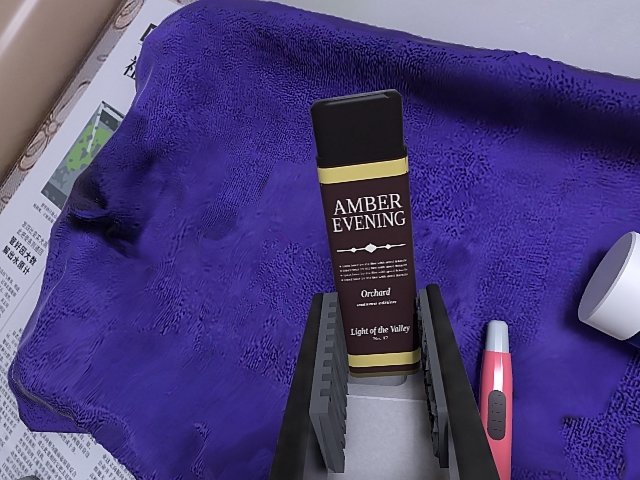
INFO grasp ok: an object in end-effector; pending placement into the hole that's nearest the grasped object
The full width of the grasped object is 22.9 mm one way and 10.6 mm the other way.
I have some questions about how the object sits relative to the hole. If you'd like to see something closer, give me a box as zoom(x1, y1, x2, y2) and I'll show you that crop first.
zoom(220, 130, 540, 450)
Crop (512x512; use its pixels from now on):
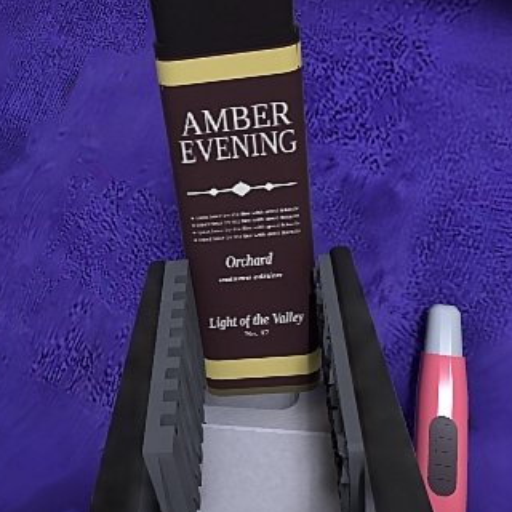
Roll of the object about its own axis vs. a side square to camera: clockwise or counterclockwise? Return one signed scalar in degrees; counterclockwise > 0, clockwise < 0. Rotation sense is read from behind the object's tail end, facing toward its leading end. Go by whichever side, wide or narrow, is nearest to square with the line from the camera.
-1
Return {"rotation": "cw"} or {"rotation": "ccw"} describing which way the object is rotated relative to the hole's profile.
{"rotation": "ccw"}
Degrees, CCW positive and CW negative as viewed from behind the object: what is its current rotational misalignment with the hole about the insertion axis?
10°
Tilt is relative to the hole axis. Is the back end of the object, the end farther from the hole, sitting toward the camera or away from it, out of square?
Toward the camera
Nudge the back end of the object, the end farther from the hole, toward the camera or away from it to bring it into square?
Away from it
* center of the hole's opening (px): [238, 388]
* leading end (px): [262, 378]
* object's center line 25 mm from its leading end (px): [250, 268]
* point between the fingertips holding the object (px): [253, 303]
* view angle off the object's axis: 50 deg
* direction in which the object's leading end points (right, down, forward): [0.14, 0.91, 0.38]
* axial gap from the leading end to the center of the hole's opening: 2 mm
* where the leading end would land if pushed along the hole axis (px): [263, 387]
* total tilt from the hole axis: 5 deg
